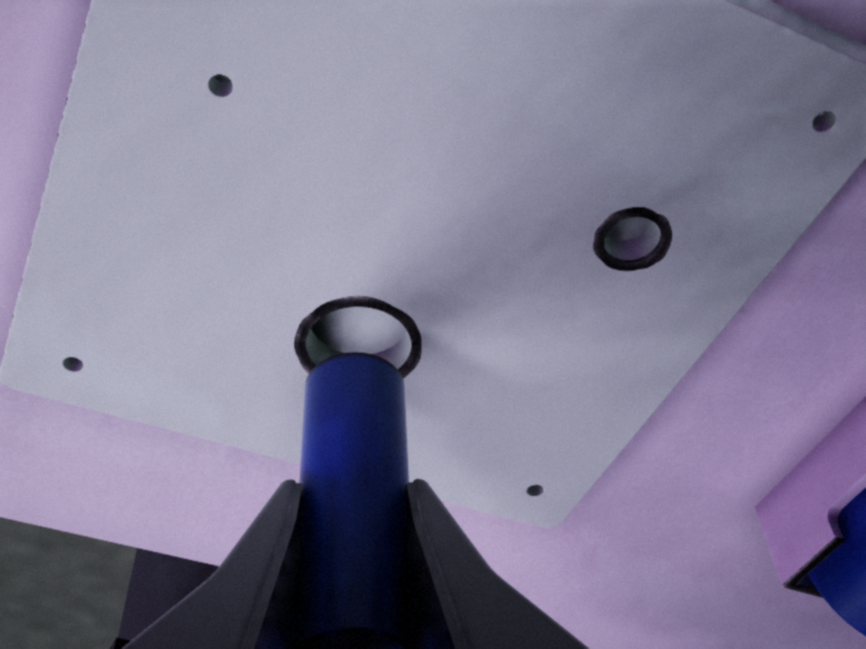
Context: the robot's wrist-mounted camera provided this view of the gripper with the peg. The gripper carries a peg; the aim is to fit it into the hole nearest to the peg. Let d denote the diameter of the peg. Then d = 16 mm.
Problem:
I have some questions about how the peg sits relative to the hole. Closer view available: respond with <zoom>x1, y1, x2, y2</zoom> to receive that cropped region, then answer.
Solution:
<zoom>80, 119, 610, 649</zoom>
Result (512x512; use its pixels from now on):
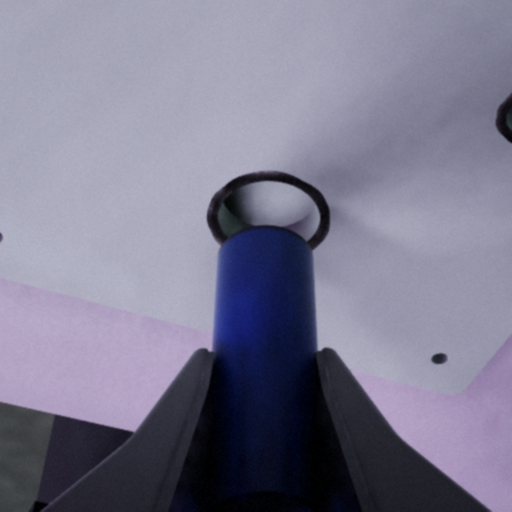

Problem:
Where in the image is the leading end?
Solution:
(265, 258)

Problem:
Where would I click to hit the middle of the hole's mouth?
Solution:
(269, 220)

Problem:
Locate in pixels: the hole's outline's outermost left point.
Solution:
(217, 218)

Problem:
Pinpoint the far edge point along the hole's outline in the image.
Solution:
(268, 256)

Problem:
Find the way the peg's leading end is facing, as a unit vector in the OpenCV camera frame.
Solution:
[-0.05, -0.65, 0.76]

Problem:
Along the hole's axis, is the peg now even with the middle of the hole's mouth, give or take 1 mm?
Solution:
No

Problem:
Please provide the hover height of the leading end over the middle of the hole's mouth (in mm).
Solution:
12.7

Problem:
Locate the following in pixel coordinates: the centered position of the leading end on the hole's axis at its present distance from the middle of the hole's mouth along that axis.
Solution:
(268, 270)

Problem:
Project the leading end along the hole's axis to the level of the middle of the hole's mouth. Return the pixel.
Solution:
(266, 207)

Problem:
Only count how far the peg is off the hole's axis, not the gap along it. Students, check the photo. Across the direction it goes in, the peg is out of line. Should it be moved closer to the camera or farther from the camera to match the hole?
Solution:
Farther

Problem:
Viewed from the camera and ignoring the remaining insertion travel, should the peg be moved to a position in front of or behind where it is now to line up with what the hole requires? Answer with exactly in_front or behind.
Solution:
behind

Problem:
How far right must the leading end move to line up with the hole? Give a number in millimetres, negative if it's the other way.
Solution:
0.5

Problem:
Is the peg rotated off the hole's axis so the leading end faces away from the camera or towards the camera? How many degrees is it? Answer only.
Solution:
0 deg
